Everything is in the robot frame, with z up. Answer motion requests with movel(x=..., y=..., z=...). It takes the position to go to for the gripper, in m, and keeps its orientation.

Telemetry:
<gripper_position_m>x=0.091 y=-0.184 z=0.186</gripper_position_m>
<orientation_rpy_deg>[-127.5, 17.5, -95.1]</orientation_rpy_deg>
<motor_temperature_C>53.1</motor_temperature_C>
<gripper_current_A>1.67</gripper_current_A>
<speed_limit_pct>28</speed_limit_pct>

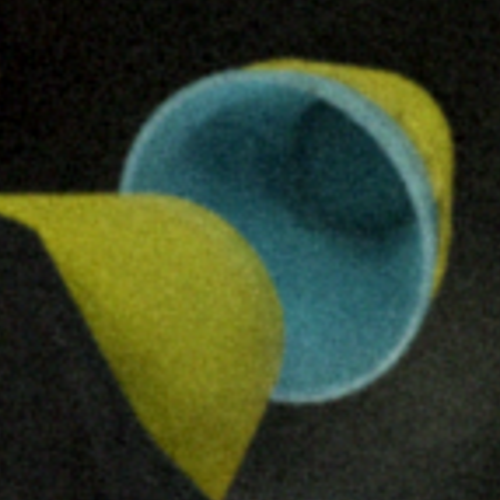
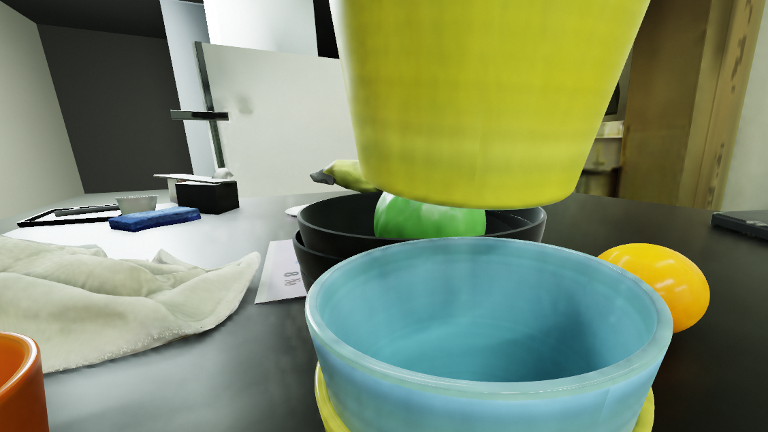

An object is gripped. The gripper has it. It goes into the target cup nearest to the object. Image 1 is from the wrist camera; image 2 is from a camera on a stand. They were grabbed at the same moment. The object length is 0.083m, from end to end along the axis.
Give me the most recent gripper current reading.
1.67 A

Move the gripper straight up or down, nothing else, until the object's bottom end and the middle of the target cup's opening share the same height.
movel(x=0.091, y=-0.184, z=0.163)

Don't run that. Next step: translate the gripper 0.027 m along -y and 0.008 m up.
movel(x=0.091, y=-0.211, z=0.194)
